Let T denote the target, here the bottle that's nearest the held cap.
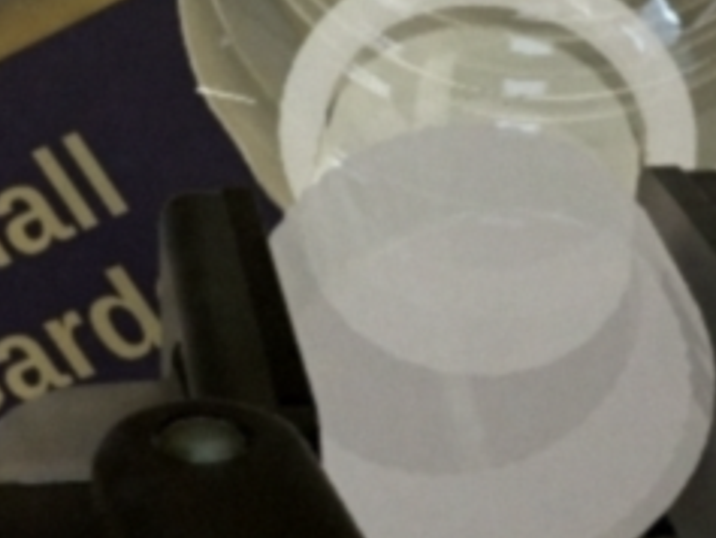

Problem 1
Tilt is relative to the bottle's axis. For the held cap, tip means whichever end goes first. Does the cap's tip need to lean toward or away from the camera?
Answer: It needs to lean toward the camera.
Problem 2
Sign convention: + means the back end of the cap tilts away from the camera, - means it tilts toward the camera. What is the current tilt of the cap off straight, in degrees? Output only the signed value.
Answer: -8
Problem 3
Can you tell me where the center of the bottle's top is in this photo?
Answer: (465, 240)
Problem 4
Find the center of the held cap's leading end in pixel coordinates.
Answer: (456, 315)
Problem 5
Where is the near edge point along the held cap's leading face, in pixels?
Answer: (483, 120)
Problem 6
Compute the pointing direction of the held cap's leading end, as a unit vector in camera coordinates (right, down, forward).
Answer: [0.00, -0.37, 0.93]
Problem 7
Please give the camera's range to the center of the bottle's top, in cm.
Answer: 17.7 cm
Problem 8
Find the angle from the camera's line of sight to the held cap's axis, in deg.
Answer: 29°
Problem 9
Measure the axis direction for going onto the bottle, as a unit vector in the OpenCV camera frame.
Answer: [0.27, -0.46, 0.85]
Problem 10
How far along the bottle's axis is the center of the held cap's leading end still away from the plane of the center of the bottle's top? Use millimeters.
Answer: 11 mm
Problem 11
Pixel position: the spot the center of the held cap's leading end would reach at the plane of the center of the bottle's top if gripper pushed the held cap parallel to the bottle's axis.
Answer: (470, 235)
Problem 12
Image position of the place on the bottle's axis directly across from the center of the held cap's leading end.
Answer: (450, 319)
